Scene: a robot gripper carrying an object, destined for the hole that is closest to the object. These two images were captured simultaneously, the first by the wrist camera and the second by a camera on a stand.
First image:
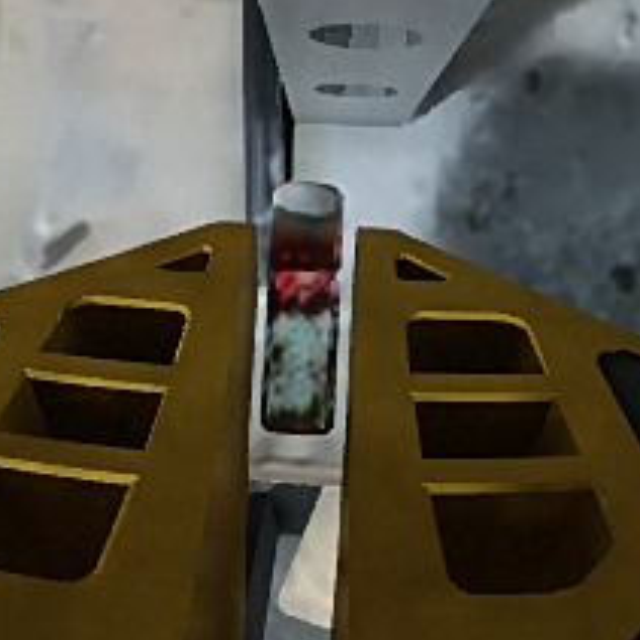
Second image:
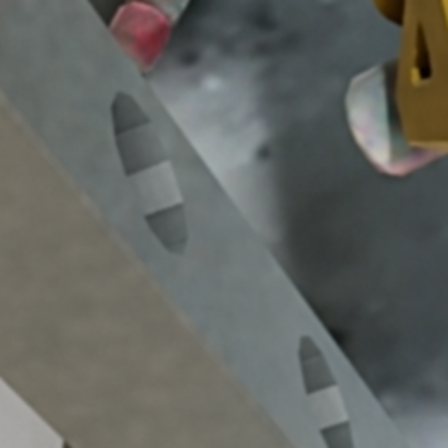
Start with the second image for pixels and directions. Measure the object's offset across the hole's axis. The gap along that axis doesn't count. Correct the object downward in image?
No

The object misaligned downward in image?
Yes

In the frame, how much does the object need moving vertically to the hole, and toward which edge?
3.0 mm, toward the top edge

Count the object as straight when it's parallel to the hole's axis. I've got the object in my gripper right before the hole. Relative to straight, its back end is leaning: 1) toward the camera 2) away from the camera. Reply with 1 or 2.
1

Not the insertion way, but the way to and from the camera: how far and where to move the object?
5.6 mm farther from the camera

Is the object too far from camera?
No

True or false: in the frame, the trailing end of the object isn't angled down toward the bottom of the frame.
True
